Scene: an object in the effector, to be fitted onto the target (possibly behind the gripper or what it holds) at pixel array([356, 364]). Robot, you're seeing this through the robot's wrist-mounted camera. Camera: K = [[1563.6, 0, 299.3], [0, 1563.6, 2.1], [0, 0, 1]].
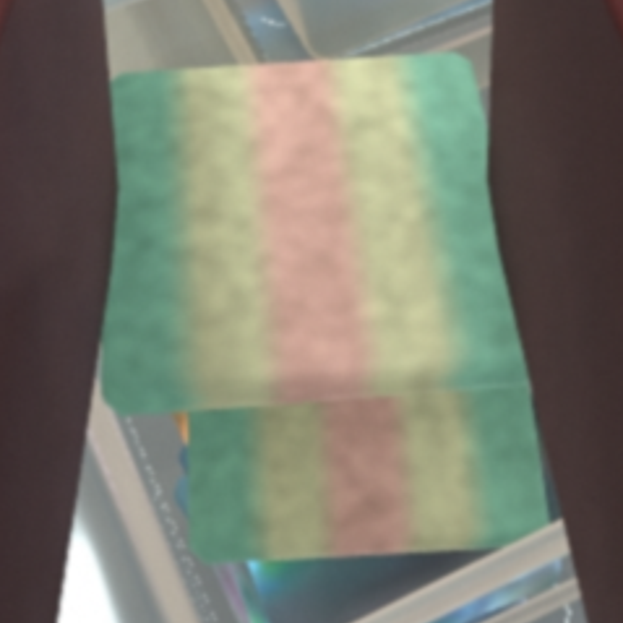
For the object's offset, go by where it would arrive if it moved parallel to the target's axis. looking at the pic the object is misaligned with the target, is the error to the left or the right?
to the left
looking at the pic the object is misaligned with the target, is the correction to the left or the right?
to the right
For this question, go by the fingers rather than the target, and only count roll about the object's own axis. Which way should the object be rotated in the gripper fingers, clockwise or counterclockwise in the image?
Clockwise
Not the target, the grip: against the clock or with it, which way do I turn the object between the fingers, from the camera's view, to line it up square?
with
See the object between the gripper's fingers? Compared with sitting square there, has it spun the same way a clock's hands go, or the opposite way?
It has spun the opposite way to a clock's hands, by 3°.
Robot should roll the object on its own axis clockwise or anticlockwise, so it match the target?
clockwise
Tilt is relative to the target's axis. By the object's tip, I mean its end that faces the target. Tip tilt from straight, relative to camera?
13° toward the camera.
